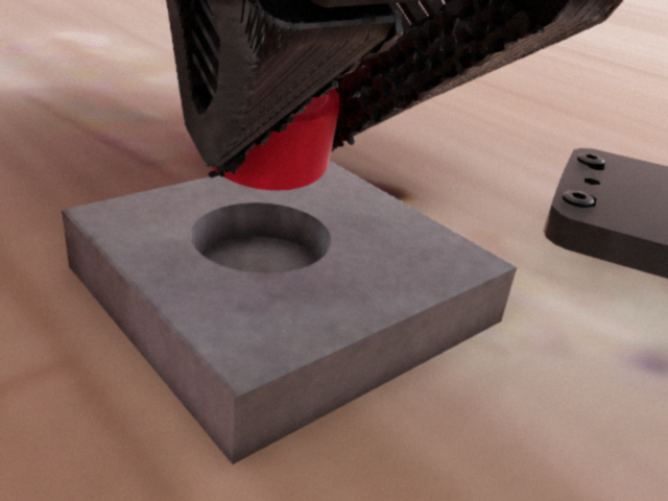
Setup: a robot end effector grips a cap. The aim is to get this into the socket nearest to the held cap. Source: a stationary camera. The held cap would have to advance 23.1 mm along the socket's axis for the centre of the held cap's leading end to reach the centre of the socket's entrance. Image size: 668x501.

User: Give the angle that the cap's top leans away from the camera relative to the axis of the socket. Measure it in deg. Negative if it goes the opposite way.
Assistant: -9.0
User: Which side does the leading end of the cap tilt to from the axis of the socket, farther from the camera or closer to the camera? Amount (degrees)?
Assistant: farther, 9.0°
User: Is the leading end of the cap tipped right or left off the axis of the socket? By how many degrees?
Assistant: left, 3.3°
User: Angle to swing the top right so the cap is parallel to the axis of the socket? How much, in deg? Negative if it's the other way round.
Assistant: -3.3
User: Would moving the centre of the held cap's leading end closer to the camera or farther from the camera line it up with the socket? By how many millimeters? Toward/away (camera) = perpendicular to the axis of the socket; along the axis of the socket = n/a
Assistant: closer, 0.6 mm
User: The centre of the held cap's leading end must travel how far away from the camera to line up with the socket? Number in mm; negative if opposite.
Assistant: -0.6
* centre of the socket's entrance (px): (261, 234)
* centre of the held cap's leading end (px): (266, 154)
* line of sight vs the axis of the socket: 60.3°
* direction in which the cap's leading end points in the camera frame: [-0.17, 0.76, 0.63]
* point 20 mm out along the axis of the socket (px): (265, 166)
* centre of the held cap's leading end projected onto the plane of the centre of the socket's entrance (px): (262, 233)
